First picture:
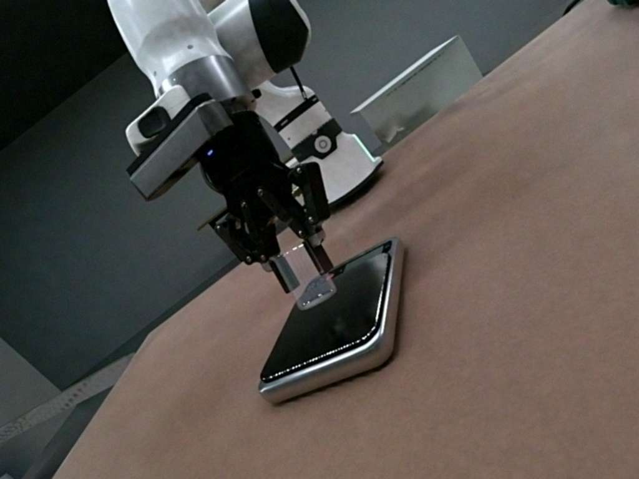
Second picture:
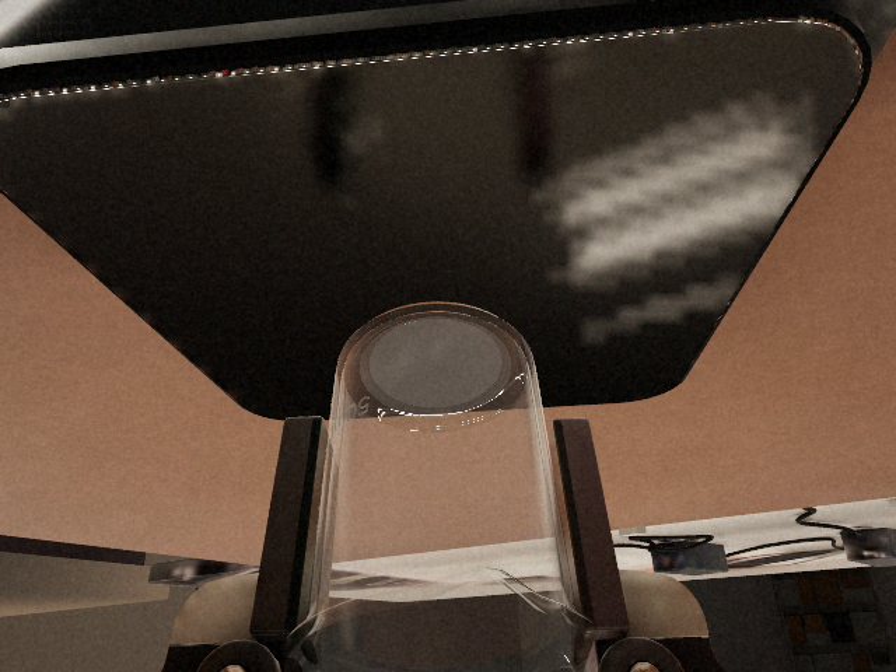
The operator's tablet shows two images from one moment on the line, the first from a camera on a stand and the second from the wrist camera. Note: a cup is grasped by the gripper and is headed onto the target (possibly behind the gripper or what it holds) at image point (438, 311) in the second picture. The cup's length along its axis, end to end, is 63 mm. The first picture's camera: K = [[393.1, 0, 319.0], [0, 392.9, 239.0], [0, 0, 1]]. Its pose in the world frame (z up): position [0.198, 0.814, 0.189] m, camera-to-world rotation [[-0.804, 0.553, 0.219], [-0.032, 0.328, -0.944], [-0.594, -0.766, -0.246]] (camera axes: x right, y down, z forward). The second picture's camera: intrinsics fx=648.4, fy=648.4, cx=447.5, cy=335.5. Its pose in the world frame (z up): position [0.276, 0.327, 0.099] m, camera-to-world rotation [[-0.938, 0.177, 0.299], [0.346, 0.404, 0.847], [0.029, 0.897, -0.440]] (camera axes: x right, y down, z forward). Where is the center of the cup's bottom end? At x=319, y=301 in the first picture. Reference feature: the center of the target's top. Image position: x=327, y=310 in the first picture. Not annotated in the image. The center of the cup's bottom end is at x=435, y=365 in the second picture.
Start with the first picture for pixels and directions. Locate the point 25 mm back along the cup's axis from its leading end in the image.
x=307, y=279
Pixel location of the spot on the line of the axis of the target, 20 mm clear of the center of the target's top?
x=316, y=296
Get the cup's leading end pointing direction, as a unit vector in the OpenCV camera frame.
[0.46, 0.89, -0.02]
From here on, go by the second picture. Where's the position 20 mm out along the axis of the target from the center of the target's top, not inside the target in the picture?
x=440, y=391
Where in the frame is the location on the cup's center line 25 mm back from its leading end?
x=438, y=459
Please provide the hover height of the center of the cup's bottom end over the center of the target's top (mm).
14.0
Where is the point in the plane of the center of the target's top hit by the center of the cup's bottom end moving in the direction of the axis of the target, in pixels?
x=434, y=310
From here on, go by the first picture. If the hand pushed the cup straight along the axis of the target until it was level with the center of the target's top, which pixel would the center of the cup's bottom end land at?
x=327, y=310
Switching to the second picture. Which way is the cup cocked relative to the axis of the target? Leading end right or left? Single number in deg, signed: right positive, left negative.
0
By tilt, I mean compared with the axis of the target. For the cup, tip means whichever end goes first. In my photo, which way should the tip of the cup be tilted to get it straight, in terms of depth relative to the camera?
Toward the camera
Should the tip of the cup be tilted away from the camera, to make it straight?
No
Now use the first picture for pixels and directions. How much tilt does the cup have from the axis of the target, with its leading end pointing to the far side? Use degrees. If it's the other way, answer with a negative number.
-14
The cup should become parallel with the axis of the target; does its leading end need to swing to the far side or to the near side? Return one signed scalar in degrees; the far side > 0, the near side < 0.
14
